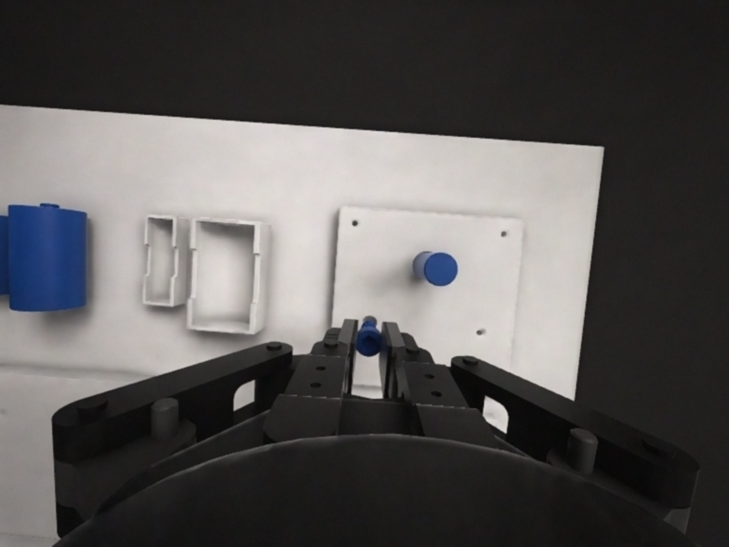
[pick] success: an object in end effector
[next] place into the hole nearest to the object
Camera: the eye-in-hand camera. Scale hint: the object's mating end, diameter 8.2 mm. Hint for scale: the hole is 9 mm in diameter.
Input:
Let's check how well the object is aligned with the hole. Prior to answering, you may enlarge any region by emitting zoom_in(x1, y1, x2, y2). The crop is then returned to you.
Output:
zoom_in(330, 270, 430, 370)
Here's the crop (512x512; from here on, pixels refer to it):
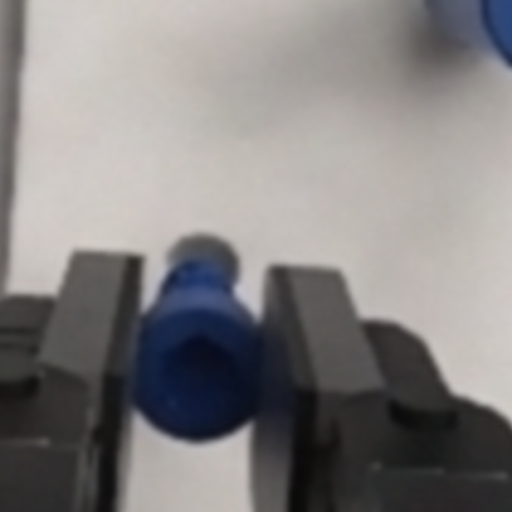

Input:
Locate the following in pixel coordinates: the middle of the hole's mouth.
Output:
(201, 271)

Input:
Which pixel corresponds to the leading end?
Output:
(196, 297)

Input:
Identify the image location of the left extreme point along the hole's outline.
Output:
(162, 271)

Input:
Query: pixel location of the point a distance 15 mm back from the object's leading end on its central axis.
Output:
(197, 335)

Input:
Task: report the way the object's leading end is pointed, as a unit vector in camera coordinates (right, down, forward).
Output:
[0.01, -0.09, 1.00]

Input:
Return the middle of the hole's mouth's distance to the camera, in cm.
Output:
20.1 cm

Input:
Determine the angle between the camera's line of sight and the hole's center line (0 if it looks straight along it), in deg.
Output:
12

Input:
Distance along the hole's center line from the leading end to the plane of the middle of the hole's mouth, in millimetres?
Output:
Can't tell exactly when looking along the axis: probably 3 to 24 mm. A side view would help.

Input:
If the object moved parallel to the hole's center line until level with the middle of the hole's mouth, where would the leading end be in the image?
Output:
(197, 259)

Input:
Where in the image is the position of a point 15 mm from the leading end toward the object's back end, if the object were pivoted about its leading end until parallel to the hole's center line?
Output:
(195, 331)

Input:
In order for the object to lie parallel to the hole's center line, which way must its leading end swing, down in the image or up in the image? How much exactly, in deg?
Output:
2° down

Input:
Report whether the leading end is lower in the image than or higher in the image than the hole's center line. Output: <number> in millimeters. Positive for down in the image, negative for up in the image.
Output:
-1.5

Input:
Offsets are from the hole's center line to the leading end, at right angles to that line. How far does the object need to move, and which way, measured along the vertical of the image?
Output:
1.5 mm toward the bottom

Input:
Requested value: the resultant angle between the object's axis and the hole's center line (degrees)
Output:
2
